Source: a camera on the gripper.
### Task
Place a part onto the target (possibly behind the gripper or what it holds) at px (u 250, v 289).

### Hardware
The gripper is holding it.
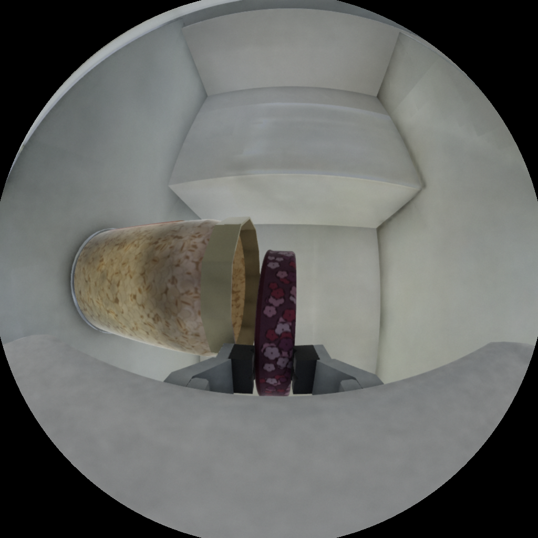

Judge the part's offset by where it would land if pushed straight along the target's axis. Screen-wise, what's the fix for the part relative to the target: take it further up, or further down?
Take it further up on the screen.
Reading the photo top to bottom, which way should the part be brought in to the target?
Toward the top
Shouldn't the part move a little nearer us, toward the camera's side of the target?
Yes
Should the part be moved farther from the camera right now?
No
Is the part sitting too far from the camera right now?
Yes
